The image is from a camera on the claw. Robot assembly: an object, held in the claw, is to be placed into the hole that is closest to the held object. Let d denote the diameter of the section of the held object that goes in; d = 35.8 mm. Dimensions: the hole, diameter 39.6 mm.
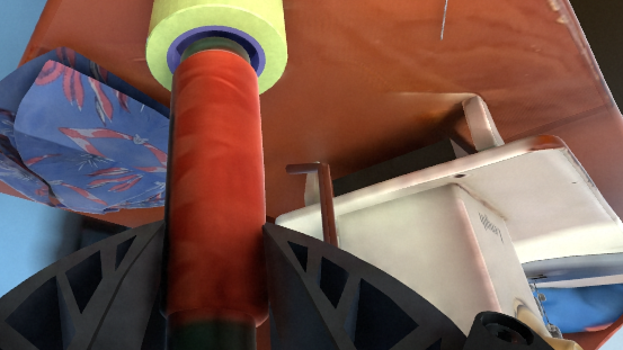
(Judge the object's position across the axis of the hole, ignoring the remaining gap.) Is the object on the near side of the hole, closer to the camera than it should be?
Yes

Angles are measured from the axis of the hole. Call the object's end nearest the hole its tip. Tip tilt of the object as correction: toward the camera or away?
As correction, the tip should be tilted 7° toward the camera.

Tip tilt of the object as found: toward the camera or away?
As found, the tip is tilted 7° away from the camera.
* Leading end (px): (215, 65)
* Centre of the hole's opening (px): (215, 62)
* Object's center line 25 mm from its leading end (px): (214, 106)
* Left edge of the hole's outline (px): (172, 61)
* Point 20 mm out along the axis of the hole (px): (214, 97)
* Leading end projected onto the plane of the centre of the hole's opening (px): (215, 59)
